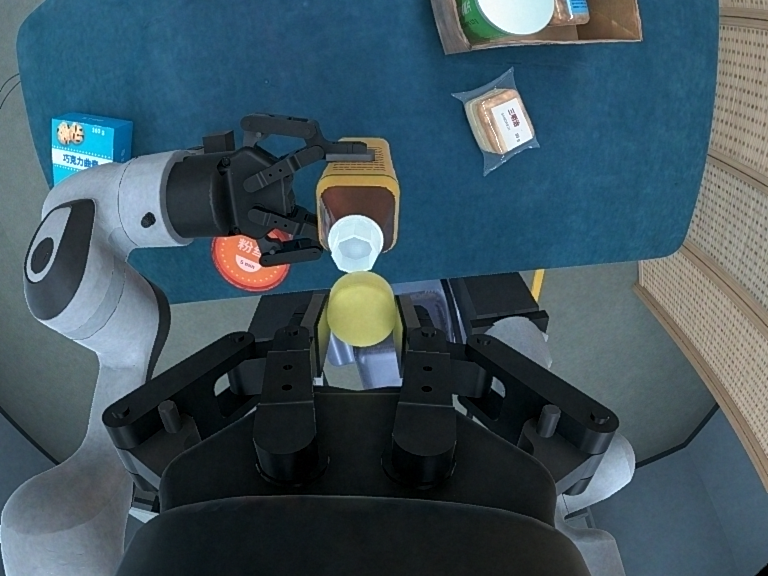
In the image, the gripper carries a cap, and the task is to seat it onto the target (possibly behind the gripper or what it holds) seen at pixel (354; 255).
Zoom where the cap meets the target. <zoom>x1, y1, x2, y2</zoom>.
<zoom>260, 170, 440, 350</zoom>
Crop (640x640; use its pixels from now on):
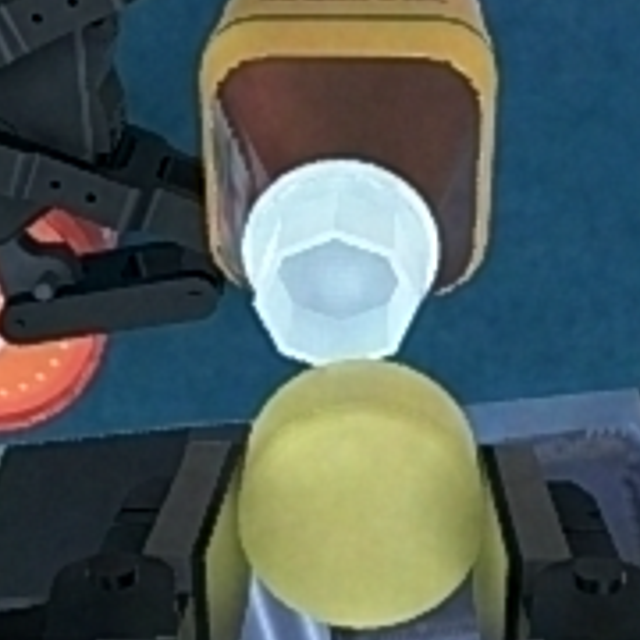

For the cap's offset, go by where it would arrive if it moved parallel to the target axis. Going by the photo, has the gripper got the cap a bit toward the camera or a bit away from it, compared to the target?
A bit away from the camera, 4.5 mm.

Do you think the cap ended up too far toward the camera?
No

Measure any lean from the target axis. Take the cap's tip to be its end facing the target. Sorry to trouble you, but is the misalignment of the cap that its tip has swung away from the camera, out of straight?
Yes

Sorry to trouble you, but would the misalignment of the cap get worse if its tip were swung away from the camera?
Yes
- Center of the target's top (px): x=336, y=302
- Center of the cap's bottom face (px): x=361, y=467
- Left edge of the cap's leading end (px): x=245, y=461
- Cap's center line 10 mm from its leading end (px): x=361, y=499
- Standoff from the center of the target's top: 0.0357 m
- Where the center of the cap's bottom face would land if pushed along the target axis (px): x=366, y=329
